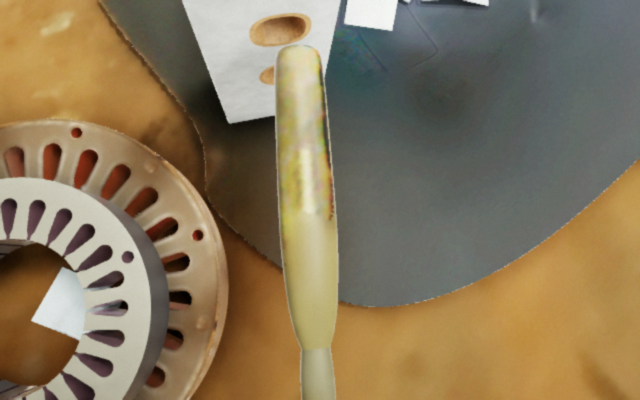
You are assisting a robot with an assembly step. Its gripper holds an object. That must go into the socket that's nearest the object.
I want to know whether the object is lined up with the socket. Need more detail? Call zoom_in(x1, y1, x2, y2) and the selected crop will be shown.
zoom_in(130, 0, 440, 310)
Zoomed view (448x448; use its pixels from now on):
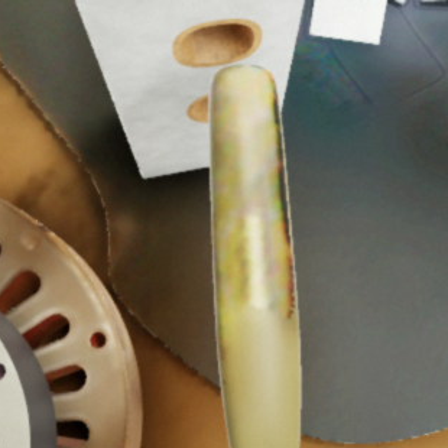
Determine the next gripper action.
Swing the object's tail end 9.4° right, pivoting on its leading end. Shift the object 3.1 mm left and 4.0 mm to the far side. Then slide it straight in.
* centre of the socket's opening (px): (217, 44)
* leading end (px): (242, 73)
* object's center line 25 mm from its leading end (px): (250, 211)
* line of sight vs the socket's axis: 58.7°
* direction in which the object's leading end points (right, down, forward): [-0.06, -0.99, 0.14]
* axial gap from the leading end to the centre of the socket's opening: 8.9 mm
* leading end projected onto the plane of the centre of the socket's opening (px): (231, 28)
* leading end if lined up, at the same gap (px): (227, 88)
